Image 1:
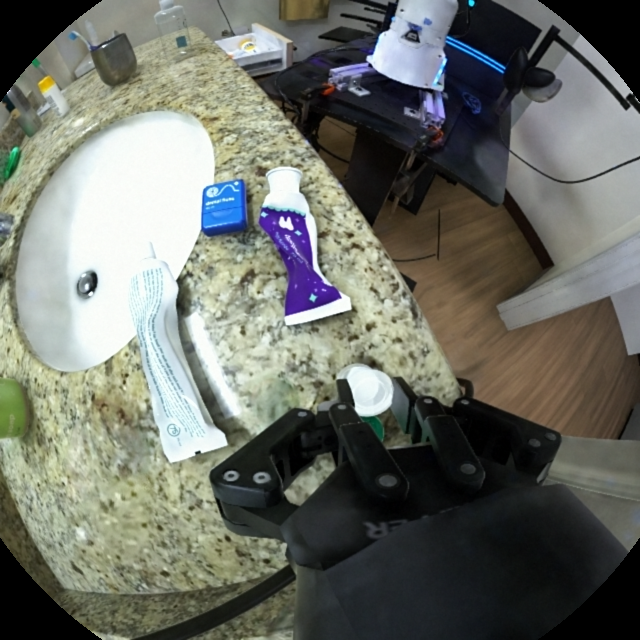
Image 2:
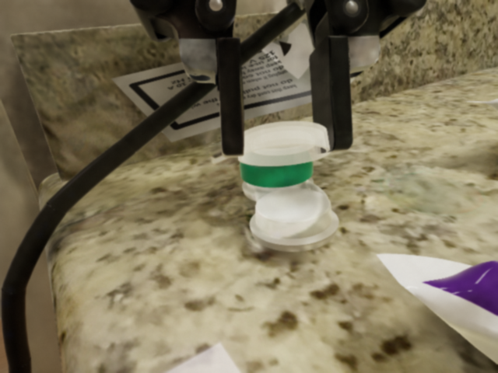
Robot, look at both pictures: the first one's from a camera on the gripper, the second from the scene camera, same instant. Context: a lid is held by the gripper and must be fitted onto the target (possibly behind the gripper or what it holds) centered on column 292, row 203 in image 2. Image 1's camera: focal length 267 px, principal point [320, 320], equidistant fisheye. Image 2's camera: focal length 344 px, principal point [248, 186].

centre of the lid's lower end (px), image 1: [368, 390]
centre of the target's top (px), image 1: [360, 384]
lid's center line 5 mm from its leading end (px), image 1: [369, 395]
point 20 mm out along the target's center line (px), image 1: [367, 385]
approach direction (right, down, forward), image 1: [-0.08, 0.23, 0.97]
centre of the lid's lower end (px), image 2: [283, 157]
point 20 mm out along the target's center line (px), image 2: [290, 150]
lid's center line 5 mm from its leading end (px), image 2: [282, 143]
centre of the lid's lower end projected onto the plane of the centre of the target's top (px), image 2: [285, 198]
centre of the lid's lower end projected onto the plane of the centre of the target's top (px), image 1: [362, 390]
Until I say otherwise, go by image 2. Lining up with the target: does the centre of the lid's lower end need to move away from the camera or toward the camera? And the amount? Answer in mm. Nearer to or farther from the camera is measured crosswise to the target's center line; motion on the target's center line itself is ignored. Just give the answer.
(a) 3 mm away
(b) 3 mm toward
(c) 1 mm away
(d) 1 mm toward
b
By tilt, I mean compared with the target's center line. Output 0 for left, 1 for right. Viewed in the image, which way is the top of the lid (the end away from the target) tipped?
0
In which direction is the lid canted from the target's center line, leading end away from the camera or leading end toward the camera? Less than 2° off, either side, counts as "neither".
toward
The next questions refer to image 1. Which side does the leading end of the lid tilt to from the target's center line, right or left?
right
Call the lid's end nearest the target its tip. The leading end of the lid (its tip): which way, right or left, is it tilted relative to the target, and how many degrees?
Right, 4°
